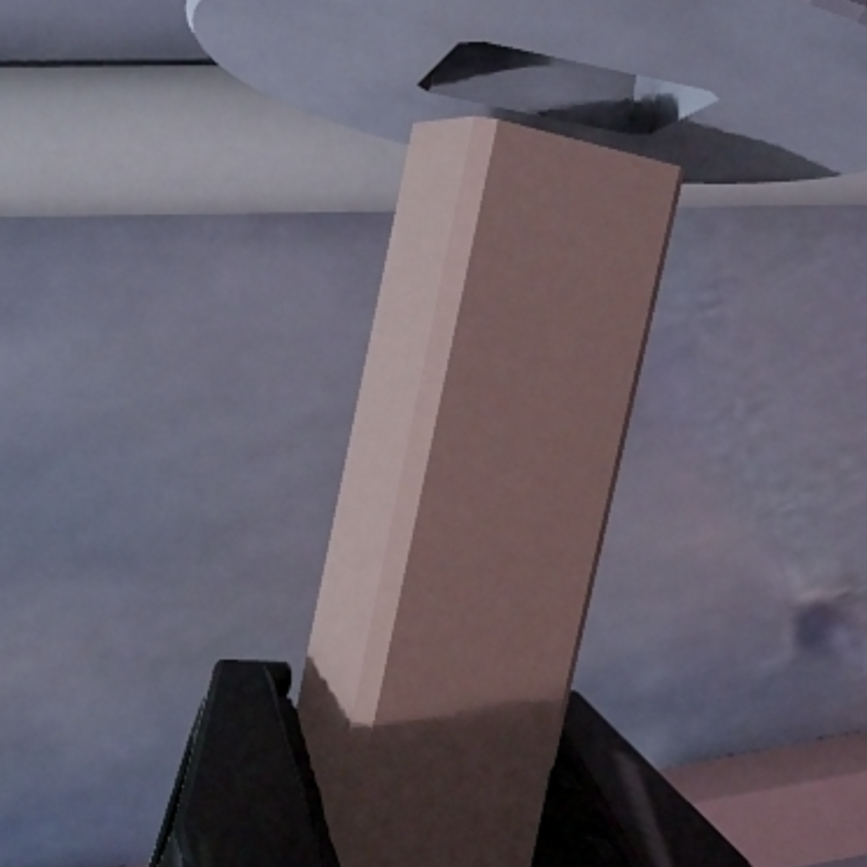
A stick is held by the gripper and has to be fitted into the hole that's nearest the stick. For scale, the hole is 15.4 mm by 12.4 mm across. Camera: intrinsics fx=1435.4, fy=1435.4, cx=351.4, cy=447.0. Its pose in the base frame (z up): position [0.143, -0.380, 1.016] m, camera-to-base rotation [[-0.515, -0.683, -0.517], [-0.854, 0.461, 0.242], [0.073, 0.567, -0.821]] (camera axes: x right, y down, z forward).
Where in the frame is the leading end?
[546, 146]

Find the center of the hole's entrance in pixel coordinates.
[561, 91]

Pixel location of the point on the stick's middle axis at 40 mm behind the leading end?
[414, 777]

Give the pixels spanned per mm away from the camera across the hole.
4.6

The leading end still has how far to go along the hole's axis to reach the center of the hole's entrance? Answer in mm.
2.9 mm

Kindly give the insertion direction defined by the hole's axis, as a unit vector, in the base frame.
[0.59, -0.59, -0.55]

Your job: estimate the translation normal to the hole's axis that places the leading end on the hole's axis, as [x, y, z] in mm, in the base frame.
[0.8, -0.6, 1.5]

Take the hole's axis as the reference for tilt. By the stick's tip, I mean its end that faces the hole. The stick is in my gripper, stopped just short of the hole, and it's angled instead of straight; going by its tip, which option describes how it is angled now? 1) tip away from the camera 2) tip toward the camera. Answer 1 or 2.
2

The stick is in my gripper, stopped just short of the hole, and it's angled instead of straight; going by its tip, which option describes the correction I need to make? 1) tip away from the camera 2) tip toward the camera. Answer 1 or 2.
1

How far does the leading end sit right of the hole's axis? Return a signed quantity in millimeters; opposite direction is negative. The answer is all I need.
-0.4

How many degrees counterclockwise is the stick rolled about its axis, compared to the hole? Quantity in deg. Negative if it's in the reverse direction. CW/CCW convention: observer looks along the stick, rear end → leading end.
-11

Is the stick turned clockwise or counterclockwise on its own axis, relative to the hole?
Clockwise

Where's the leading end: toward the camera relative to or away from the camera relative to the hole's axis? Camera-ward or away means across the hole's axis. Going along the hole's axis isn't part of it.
Away

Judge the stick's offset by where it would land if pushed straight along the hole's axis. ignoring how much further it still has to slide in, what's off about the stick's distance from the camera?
it's too far
